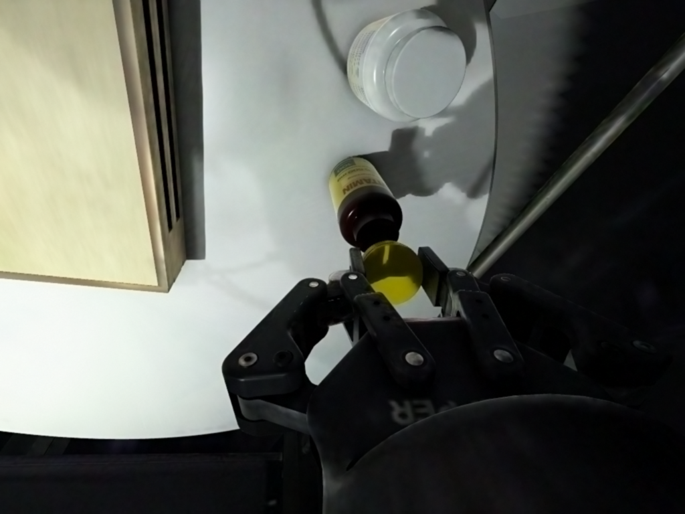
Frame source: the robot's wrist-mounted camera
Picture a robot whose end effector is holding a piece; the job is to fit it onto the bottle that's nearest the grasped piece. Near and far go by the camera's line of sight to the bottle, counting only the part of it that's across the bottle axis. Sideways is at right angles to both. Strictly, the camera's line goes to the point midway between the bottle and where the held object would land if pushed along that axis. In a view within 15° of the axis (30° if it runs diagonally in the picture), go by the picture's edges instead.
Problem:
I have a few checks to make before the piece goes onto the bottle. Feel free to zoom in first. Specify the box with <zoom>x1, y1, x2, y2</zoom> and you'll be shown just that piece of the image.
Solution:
<zoom>310, 190, 460, 340</zoom>
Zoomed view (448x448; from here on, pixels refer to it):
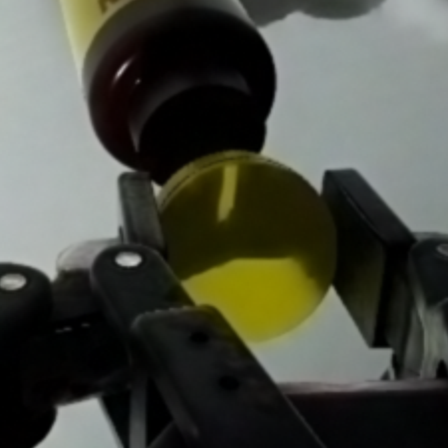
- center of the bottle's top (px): (202, 142)
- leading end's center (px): (232, 239)
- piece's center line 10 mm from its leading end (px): (241, 250)
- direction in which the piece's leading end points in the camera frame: [-0.02, -0.19, 0.98]
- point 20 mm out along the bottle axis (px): (224, 191)
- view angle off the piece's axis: 17 deg
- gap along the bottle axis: 26.9 mm
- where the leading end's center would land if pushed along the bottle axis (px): (203, 169)
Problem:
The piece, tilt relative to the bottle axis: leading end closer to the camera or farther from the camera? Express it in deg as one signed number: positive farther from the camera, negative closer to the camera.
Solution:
28
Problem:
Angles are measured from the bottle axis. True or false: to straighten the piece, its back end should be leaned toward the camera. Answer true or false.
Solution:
false
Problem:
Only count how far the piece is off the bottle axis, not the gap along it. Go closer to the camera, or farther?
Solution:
Closer.
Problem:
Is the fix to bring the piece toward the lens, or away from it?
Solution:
Toward the lens, 7.9 mm.
